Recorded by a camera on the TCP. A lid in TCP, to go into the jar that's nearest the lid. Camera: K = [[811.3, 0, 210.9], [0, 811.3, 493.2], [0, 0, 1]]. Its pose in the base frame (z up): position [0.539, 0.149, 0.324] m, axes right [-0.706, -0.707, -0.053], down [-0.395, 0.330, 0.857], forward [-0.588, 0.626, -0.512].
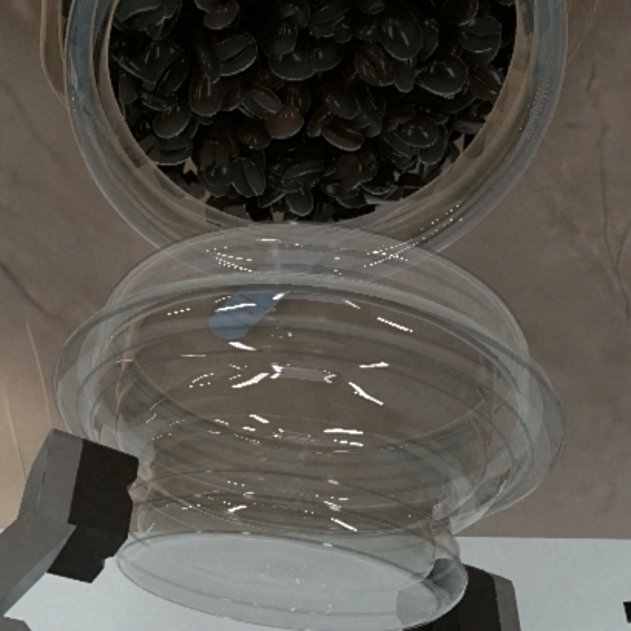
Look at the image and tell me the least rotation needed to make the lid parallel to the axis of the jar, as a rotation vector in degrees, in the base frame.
[10, 2, 0]
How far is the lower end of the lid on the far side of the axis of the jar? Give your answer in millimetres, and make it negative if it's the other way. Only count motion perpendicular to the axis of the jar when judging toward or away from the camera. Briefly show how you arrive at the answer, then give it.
Leading end at (307, 359), jar at (306, 120)
Gap along the axis ≈ 40.8 mm
Pushed straight in, it lands at (306, 218)
Its miss has a component of 96.9 px farther from the camera
Scale that way ≈ 4.06 px/mm
Offset = 96.9 / 4.06 = 23.9 mm
So: 23.9
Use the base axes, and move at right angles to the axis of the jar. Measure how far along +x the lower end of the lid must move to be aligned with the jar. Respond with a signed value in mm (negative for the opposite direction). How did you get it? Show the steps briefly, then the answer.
Move right ≈ 0.3 mm, along [-0.63, -0.78, 0.00]
Move farther from the camera ≈ -23.9 mm, along [-0.78, 0.63, 0.00]
x: 0.3 × -0.63 + -23.9 × -0.78 = 18.5 mm
So: 18.5
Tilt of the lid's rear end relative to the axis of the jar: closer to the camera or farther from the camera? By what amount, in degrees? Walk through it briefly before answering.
If it were straight, the lid would be seen about 50° from end-on
It's seen about 58° from end-on
Its rear end leans 58 - 50 = 8° farther from the camera, so its leading end points closer to the camera
So: farther, 8°
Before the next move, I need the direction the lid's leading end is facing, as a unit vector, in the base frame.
[0.03, -0.18, -0.98]
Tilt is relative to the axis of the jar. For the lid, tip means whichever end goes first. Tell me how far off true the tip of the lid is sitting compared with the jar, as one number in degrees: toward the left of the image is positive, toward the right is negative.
-7°
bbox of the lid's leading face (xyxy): [105, 216, 528, 451]
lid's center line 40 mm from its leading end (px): (282, 551)
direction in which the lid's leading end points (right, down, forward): [0.16, -0.92, 0.37]
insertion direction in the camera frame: [0.05, -0.86, 0.51]
